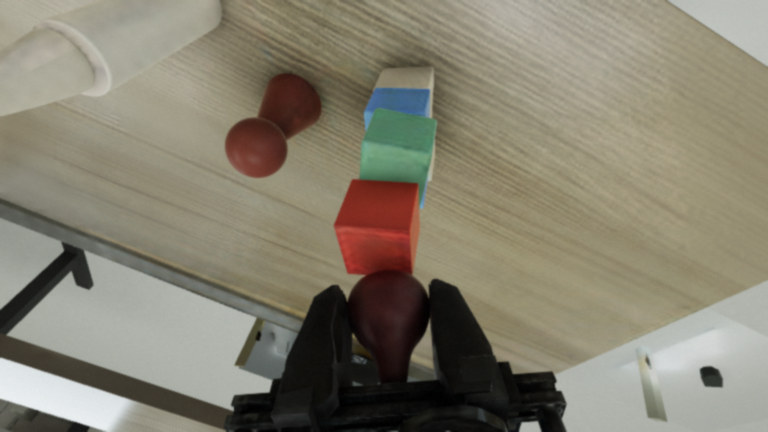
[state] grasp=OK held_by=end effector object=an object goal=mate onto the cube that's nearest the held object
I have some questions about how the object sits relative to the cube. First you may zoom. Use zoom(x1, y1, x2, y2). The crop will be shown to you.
zoom(310, 180, 540, 410)
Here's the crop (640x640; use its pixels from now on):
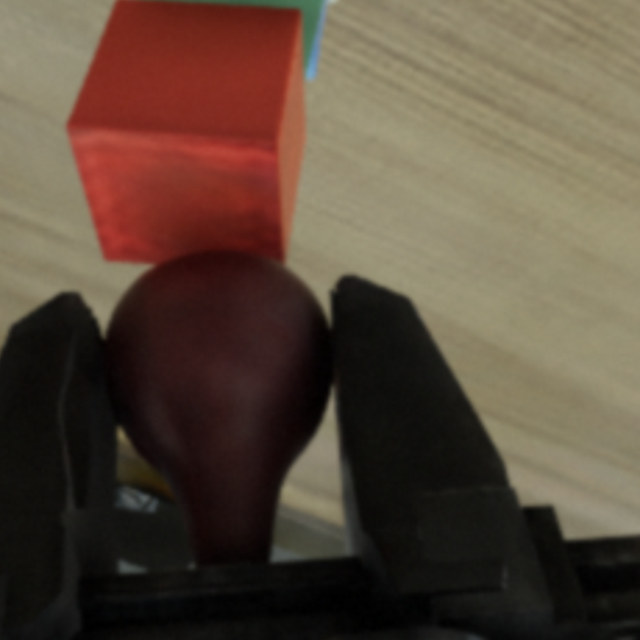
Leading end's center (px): (215, 306)
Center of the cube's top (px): (179, 207)
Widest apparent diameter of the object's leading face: 198 px
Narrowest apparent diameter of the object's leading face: 114 px
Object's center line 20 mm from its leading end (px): (223, 431)
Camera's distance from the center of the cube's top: 14.8 cm
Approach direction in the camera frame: [0.18, -0.67, 0.72]
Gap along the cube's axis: 6.1 mm
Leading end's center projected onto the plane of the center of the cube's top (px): (221, 274)
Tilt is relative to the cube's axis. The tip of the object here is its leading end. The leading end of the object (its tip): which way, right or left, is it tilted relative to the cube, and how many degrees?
Left, 13.3°
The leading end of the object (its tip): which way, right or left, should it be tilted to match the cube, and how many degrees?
Right, 13.3°
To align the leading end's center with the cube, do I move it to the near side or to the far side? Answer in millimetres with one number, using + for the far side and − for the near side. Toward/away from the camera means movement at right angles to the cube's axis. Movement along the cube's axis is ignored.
-13.2
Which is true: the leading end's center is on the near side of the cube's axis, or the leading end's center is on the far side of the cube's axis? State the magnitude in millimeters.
Far side, 13.2 mm
